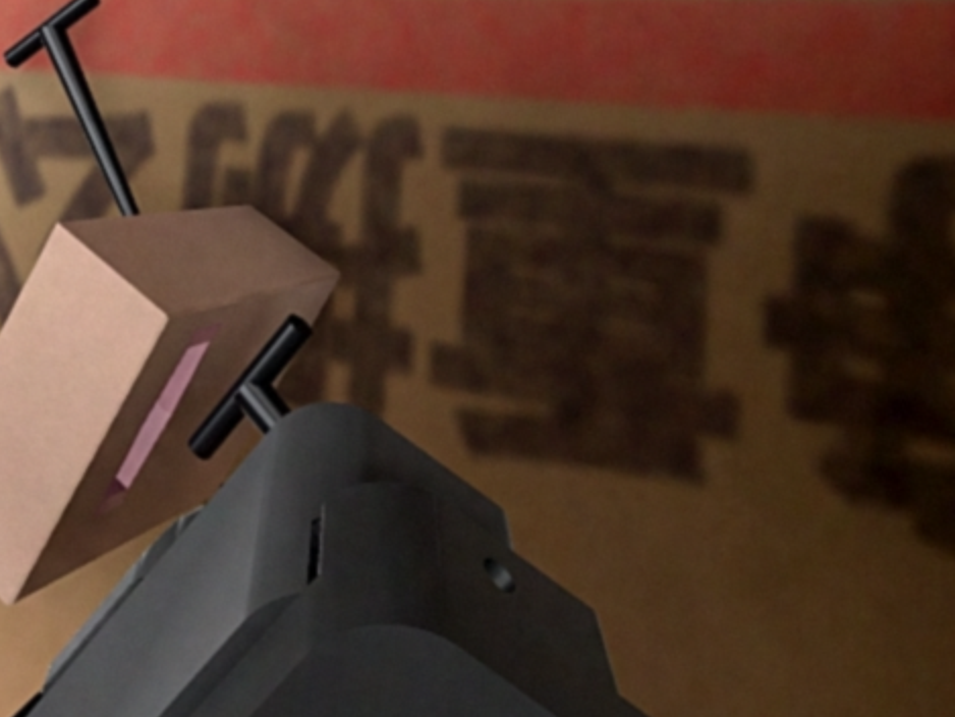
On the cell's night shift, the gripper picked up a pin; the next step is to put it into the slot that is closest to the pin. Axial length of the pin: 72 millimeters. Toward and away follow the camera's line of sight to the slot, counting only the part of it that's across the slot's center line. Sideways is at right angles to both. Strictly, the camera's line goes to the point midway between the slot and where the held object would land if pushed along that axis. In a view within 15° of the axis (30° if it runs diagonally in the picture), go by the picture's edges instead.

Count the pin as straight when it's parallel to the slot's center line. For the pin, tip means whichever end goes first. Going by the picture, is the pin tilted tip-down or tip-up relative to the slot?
tip-up
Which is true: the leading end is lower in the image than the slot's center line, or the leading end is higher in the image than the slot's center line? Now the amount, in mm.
Higher, 13.7 mm
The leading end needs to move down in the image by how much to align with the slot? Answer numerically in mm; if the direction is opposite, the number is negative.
13.7
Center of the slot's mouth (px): (157, 420)
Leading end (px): (240, 376)
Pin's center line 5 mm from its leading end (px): (259, 400)
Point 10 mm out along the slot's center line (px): (201, 460)
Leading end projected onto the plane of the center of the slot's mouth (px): (204, 346)
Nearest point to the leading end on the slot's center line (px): (191, 451)
